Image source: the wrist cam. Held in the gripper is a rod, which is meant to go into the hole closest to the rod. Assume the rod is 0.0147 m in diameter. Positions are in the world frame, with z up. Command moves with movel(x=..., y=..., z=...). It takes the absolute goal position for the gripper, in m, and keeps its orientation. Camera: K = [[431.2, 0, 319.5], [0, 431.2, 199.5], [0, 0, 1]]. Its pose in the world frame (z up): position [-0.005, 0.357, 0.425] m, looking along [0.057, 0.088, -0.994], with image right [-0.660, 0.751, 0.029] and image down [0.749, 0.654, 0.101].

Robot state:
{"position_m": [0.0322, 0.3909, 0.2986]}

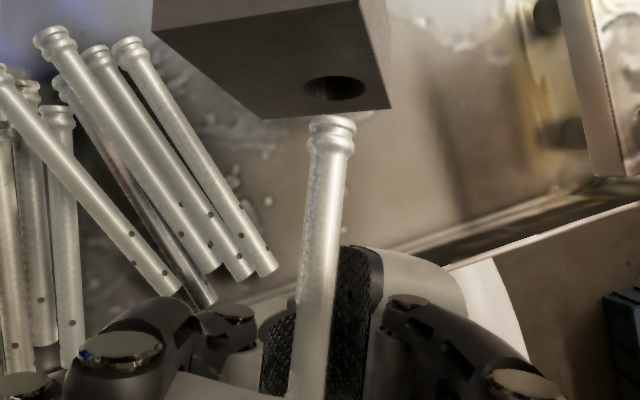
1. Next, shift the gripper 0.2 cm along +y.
movel(x=0.0322, y=0.3929, z=0.2986)
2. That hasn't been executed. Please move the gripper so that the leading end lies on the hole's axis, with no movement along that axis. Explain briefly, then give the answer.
Now at [0.0322, 0.3909, 0.2986]
Move by [-0.0002, 0.0004, -0.0006]
x: 0.0322 - 0.0002 = 0.0320
y: 0.3909 + 0.0004 = 0.3913
z: 0.2986 - 0.0006 = 0.2980
Answer: movel(x=0.0320, y=0.3913, z=0.2980)
